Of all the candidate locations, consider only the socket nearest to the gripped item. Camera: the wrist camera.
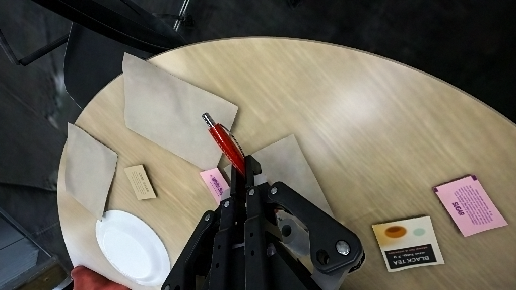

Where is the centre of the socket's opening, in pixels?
(286, 230)

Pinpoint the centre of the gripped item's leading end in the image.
(280, 219)

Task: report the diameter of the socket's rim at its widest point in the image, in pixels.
12 px

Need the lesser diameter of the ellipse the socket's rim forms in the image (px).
10 px

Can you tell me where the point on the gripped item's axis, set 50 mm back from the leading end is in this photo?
(258, 188)

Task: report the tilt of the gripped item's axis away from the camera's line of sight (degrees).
46 degrees

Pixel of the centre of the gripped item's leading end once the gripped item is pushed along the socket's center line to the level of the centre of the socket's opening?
(288, 225)

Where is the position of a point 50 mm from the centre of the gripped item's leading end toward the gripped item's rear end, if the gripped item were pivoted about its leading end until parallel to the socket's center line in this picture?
(253, 198)

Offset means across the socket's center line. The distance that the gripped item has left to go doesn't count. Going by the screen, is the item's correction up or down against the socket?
The correction is down on the screen.

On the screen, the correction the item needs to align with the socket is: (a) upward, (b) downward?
(b) downward

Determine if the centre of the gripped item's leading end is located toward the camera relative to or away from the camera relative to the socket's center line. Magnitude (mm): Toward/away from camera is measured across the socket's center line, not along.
Away, 0.8 mm

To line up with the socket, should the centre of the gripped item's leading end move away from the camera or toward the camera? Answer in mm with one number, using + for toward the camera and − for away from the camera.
+0.8

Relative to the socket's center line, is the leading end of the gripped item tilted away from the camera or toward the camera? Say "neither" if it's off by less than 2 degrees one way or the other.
Toward

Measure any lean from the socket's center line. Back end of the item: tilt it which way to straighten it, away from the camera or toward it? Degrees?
Toward the camera, 6°
